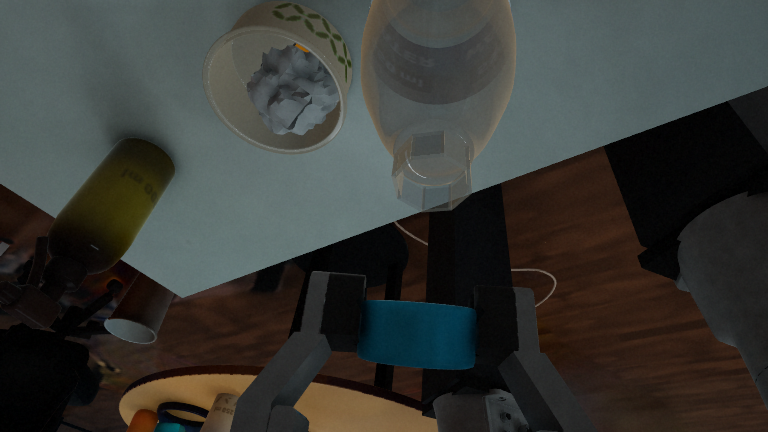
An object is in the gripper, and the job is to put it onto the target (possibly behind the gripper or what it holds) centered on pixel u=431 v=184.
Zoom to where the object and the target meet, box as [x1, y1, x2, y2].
[240, 60, 580, 400]
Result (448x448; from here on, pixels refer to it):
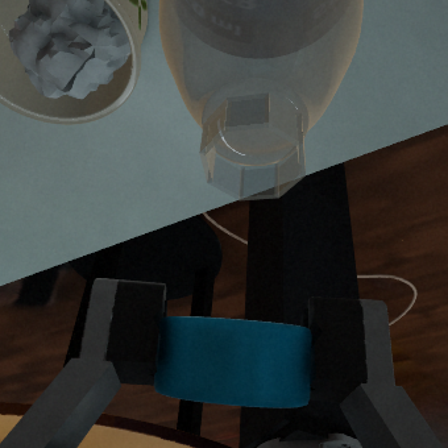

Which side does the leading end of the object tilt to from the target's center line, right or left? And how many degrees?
0°

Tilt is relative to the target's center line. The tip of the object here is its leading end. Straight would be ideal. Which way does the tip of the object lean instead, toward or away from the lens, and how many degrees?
Toward the lens, 29°

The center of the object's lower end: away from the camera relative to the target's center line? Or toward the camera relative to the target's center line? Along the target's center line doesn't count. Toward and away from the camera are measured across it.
Away

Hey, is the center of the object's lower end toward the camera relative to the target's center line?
No

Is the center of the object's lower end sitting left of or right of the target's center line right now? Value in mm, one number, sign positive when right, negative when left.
-2

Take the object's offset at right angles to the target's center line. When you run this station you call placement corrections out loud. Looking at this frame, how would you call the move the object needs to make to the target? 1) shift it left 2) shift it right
2

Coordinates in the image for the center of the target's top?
x=252, y=164

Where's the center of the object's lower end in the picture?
x=235, y=322

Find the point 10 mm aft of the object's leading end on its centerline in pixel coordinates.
x=232, y=372

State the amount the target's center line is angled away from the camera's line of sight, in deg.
43

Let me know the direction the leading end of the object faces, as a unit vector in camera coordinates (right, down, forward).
[0.08, -0.97, 0.23]

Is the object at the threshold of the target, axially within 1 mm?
No

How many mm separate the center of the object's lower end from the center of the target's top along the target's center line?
37 mm

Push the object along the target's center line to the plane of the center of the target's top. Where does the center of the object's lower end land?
x=242, y=193

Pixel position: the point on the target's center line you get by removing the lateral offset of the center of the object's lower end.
x=247, y=294

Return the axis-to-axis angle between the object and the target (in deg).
29
